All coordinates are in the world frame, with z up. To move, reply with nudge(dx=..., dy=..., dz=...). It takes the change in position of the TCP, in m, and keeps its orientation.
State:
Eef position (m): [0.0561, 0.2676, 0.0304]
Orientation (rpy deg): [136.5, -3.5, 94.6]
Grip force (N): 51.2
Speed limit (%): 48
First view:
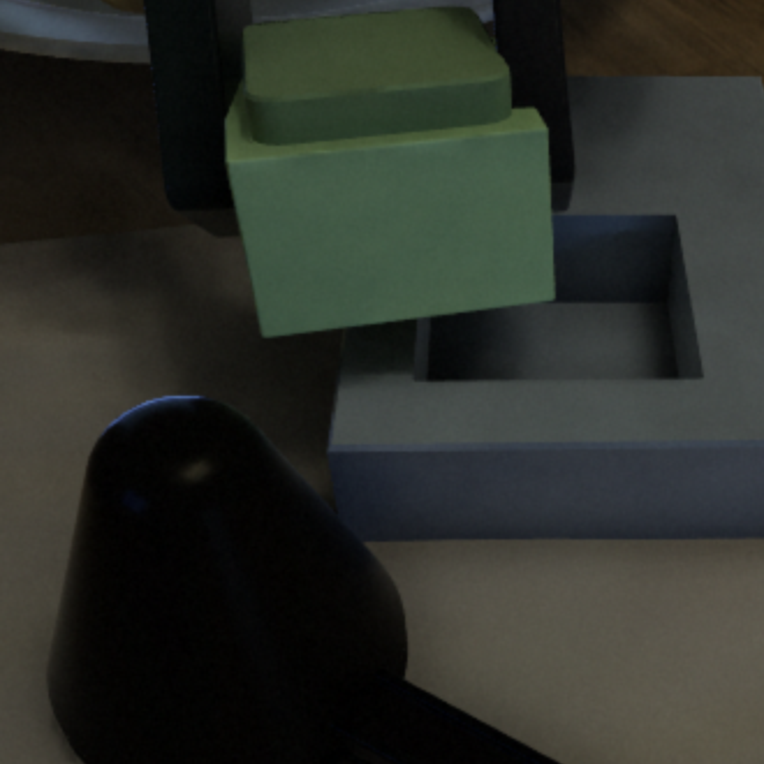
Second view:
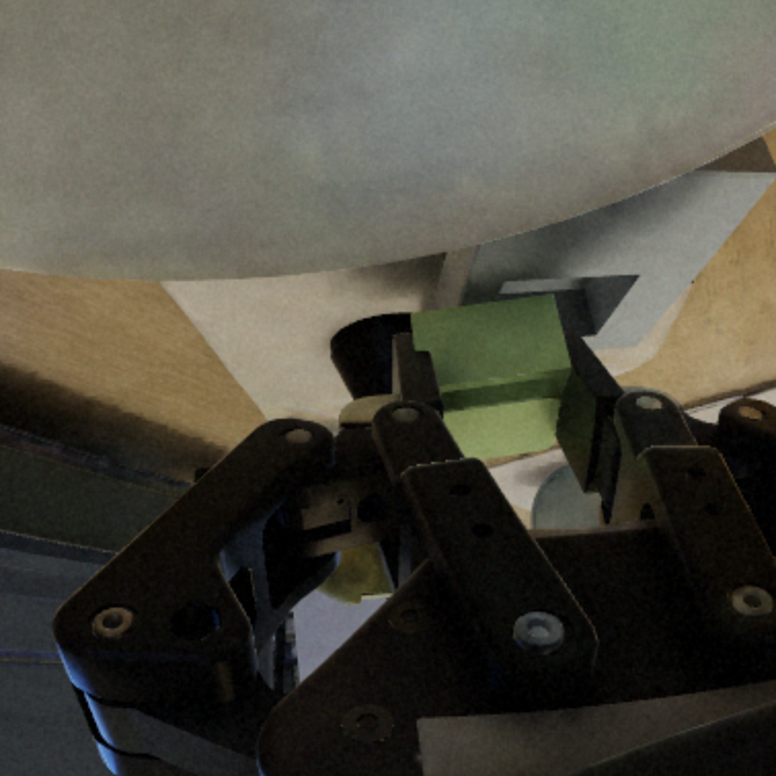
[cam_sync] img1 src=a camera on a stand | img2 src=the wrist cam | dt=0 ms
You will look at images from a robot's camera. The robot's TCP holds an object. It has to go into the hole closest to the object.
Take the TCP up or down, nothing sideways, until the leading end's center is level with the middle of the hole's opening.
nudge(dx=0.0000, dy=0.0000, dz=-0.0061)

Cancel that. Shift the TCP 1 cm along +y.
nudge(dx=0.0000, dy=0.0100, dz=0.0000)
